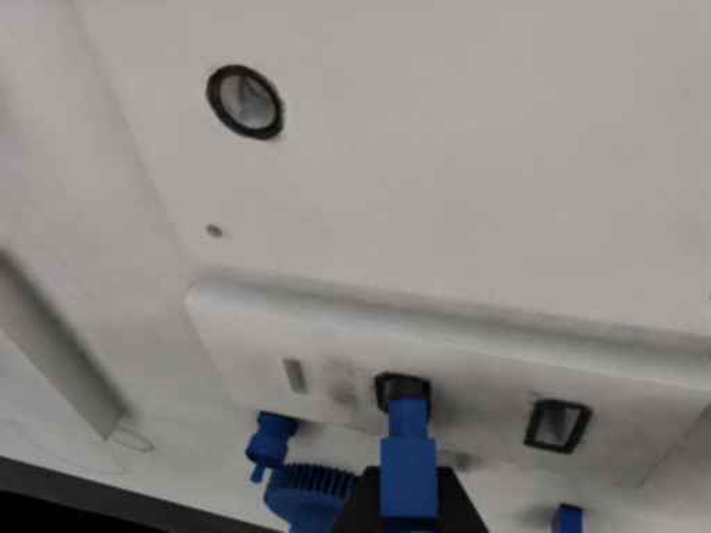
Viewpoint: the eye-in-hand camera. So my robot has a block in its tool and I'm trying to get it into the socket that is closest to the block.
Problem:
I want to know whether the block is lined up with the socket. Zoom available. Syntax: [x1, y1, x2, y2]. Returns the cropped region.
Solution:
[240, 253, 520, 533]
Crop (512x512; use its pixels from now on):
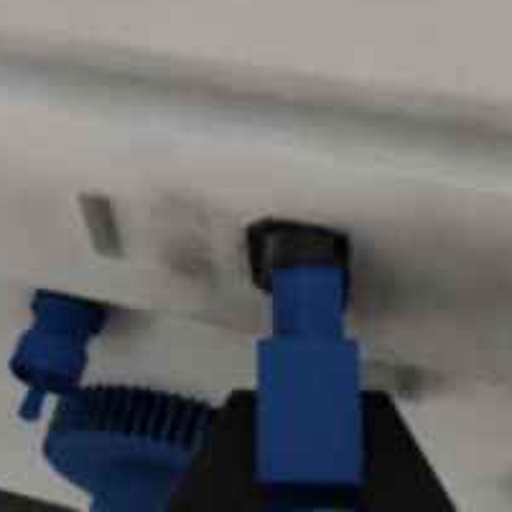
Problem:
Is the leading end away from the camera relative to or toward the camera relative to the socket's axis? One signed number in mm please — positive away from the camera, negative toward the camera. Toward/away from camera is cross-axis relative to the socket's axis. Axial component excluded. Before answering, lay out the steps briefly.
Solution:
Leading end at [307, 279], socket at [299, 265]
Gap along the axis ≈ 3.1 mm
Pushed straight in, it lands at [311, 259]
Its miss has a component of 8.5 px toward the camera
Scale that way ≈ 3.62 px/mm
Offset = 8.5 / 3.62 = 2.3 mm
Answer: -2.3
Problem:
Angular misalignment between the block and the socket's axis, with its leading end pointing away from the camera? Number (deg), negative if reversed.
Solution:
-8
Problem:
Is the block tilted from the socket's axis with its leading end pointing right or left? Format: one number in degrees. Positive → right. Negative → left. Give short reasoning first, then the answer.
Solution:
Leading end at [307, 279]
20 mm back along its center line: [309, 439]
If it were straight, that would be at [274, 426]
The difference has a component of 37.4 px right
At about 8.39 px/mm, that's 37.4 / 8.39 = 4.5 mm
Its tail end leans asin(4.5 / 20) = 13° that way, so its leading end points left
Answer: -13
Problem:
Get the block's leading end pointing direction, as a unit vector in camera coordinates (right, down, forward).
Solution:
[0.04, -0.83, 0.56]
